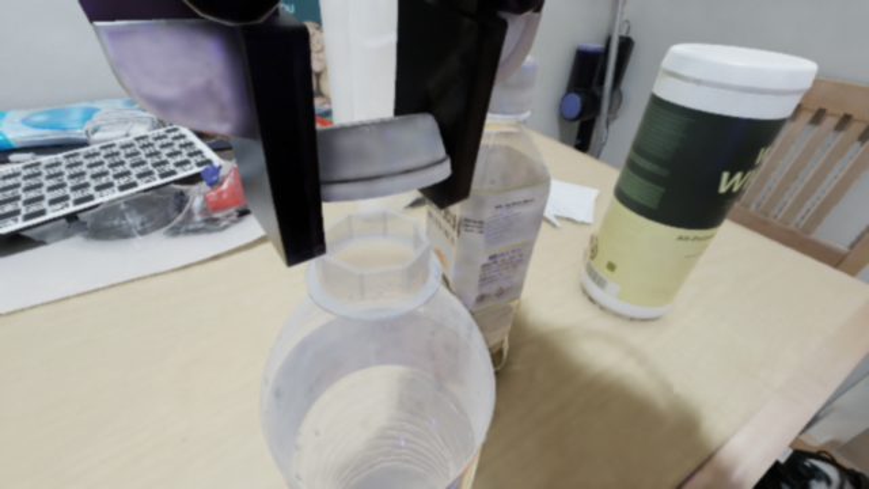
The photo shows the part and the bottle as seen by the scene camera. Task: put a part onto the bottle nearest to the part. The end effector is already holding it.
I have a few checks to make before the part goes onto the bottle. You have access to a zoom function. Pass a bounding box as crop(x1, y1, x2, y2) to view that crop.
crop(210, 80, 480, 350)
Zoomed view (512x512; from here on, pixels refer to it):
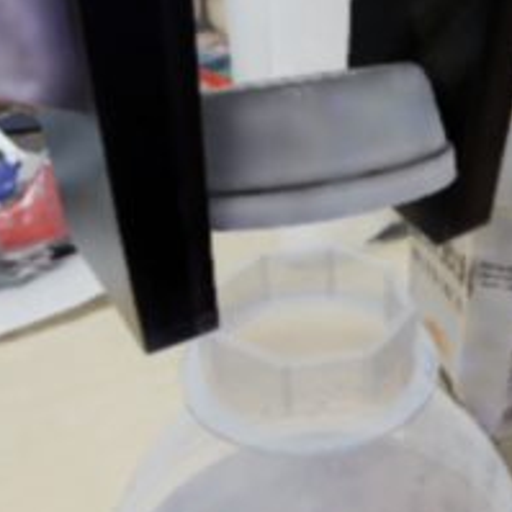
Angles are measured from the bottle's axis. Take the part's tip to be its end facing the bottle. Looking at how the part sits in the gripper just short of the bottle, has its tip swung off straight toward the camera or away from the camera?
Its tip has swung 14.5° toward the camera.
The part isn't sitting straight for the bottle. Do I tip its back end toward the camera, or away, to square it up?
Toward
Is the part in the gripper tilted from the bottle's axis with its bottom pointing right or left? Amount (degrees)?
9.0° right
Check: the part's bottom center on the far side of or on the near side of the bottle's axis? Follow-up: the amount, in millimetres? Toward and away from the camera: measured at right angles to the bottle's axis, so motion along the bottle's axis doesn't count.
0.7 mm to the far side
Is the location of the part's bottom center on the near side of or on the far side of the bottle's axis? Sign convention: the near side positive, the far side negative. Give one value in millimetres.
-0.7
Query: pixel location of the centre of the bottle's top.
(310, 296)
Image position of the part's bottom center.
(318, 198)
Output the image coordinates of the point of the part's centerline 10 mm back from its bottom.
(298, 98)
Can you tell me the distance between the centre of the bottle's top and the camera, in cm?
7.8 cm
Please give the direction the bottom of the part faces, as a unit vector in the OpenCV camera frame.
[0.14, 0.91, 0.39]
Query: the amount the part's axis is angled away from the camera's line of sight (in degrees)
77.4
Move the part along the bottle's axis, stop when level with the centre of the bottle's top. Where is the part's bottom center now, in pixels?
(322, 292)
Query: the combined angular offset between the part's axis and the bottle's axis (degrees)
17.0
